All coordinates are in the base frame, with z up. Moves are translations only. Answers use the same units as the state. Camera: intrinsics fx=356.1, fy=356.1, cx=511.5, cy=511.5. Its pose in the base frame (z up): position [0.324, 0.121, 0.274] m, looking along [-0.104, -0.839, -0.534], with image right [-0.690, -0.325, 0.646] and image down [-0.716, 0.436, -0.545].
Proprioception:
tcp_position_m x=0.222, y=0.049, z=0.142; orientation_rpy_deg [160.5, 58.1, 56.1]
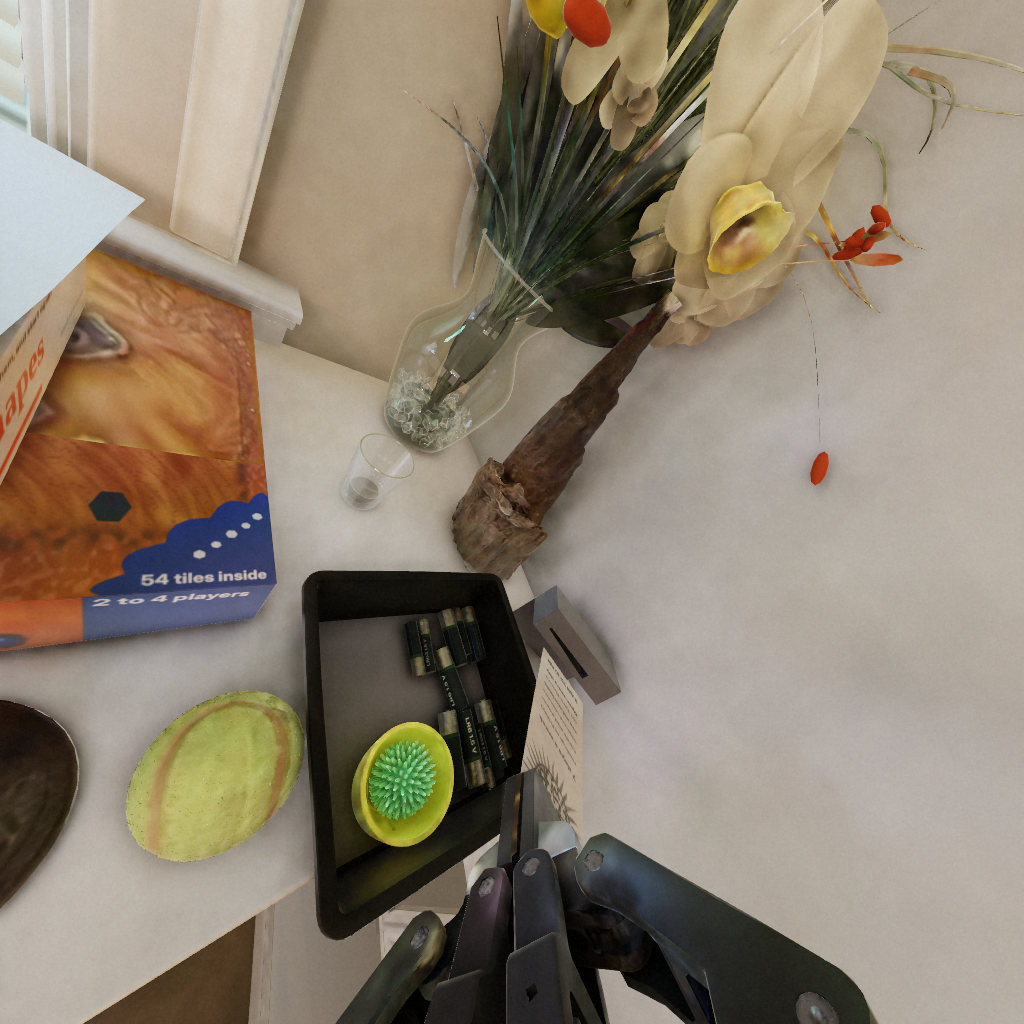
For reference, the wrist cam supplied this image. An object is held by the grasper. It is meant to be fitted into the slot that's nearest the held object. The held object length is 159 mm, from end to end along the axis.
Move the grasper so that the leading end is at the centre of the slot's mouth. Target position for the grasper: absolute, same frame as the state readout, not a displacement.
x=0.216, y=0.018, z=0.135
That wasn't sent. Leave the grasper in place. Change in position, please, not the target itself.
x=0.000, y=0.000, z=0.000
